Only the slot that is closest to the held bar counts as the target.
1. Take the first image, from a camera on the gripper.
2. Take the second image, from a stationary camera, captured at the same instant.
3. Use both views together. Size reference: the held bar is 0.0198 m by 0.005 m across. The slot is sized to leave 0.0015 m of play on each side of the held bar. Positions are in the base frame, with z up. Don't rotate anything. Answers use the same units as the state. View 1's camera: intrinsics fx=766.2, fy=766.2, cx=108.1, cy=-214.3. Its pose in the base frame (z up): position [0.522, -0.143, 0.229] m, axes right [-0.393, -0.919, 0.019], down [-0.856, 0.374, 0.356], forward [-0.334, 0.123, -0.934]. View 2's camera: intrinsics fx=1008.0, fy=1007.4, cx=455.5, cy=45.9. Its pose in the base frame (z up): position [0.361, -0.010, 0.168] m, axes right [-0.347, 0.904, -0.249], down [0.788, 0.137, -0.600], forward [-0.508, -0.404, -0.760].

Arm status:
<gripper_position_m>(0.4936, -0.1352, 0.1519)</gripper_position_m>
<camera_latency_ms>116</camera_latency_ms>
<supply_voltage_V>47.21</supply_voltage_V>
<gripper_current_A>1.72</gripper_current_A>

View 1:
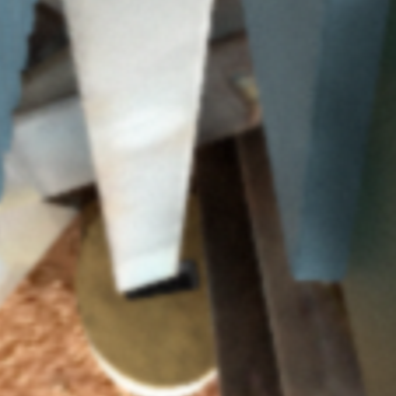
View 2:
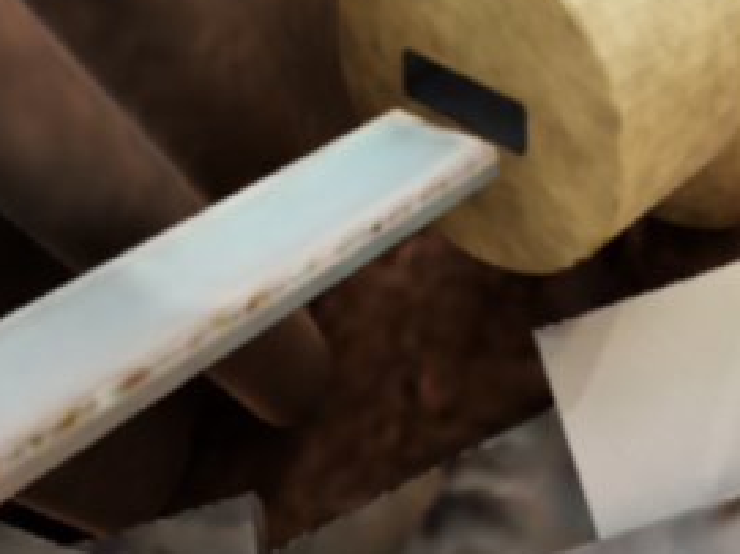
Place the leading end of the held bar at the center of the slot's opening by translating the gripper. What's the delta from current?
(-0.0096, -0.0020, -0.0043)
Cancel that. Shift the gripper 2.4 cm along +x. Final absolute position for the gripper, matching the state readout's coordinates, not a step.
(0.5176, -0.1352, 0.1519)
